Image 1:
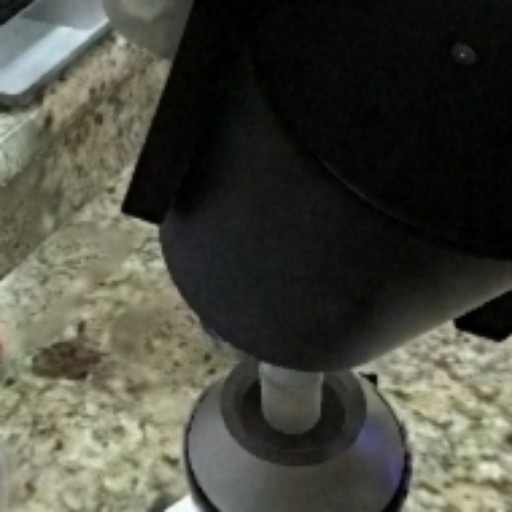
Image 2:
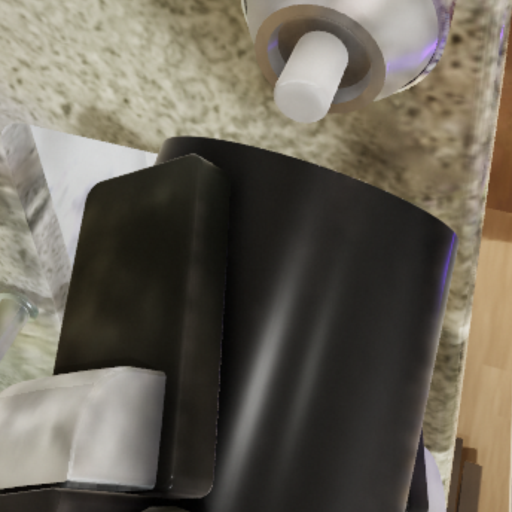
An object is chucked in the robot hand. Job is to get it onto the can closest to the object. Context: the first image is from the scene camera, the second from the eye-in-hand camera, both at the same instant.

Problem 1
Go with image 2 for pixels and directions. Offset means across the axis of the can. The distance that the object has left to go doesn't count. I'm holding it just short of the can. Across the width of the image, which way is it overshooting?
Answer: To the right.
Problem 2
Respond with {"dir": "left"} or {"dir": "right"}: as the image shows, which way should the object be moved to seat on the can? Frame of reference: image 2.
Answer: {"dir": "left"}
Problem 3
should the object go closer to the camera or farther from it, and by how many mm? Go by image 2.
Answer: farther from the camera, 7.2 mm
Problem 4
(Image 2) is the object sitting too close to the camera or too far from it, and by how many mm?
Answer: too close to the camera, 7.2 mm
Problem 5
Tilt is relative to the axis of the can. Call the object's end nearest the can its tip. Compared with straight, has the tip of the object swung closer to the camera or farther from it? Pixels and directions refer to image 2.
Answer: closer
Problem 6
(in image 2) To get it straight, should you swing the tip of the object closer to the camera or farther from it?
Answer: farther
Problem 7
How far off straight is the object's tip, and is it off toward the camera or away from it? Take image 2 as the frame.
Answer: 28°, toward the camera
